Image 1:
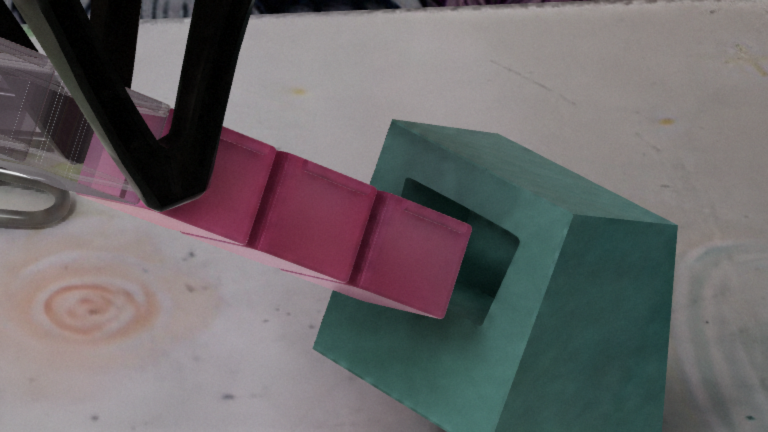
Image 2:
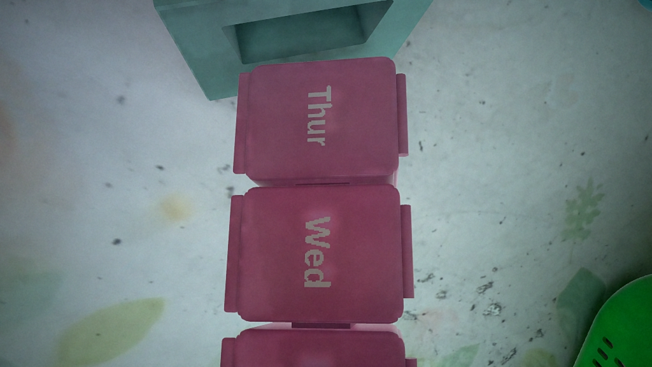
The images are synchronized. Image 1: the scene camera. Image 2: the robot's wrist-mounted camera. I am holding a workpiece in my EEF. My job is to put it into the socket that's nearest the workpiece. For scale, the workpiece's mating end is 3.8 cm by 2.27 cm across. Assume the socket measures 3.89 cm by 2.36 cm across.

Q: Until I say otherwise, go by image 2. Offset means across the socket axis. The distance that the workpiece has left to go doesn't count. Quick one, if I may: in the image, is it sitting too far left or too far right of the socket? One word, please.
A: right
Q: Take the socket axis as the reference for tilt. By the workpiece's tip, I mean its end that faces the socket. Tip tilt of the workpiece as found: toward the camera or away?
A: As found, the tip is tilted 12° away from the camera.
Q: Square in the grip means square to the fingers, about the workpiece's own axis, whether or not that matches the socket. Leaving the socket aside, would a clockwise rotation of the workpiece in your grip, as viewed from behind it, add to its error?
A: No
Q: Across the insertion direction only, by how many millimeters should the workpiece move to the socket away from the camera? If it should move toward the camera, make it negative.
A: -3.2 mm
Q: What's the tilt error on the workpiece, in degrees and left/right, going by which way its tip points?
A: 12° right
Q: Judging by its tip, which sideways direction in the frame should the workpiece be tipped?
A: Left
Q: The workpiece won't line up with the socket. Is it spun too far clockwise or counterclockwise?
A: It's spun 14° too far counterclockwise.
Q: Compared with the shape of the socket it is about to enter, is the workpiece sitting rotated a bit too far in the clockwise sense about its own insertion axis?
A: No
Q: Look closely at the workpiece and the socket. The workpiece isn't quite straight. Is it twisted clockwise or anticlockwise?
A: anticlockwise
